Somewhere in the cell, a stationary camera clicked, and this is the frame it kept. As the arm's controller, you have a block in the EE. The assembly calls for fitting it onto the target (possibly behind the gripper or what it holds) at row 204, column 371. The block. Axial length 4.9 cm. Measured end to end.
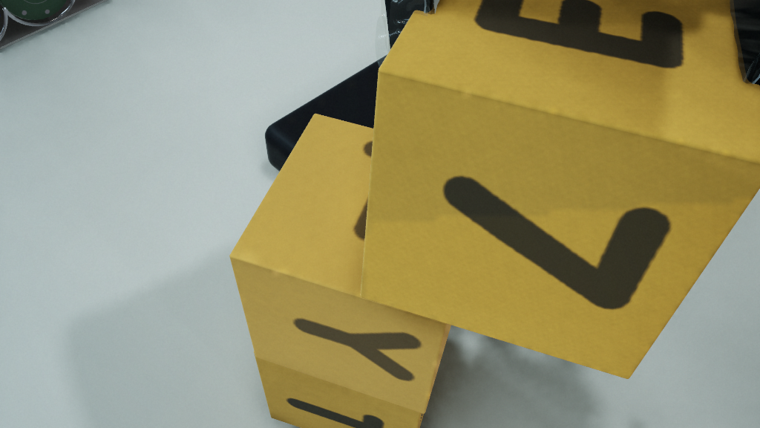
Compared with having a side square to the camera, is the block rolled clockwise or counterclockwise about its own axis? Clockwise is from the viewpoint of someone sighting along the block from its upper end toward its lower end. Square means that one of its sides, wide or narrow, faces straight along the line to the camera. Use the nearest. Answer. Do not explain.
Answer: Counterclockwise

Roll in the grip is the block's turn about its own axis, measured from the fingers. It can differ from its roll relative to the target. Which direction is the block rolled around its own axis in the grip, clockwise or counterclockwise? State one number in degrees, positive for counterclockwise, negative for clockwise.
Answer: -1

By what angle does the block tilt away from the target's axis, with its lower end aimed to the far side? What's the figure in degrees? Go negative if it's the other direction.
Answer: -6

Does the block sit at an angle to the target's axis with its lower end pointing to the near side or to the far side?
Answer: Near side

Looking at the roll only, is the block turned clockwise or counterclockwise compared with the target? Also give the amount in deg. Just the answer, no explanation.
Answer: 0°

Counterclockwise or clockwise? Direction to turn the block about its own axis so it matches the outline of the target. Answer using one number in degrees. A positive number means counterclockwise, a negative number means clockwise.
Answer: 0

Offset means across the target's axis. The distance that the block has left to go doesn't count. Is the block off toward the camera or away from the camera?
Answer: toward the camera

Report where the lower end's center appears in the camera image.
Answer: (511, 242)

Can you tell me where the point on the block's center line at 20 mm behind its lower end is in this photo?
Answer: (535, 169)

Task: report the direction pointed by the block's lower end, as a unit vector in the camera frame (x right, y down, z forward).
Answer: [-0.07, 0.70, 0.71]

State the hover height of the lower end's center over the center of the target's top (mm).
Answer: 10

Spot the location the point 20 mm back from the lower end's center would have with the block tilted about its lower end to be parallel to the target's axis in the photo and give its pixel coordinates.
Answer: (533, 176)

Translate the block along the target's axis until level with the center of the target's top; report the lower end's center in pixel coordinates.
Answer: (502, 270)

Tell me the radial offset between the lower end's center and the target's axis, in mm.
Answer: 34
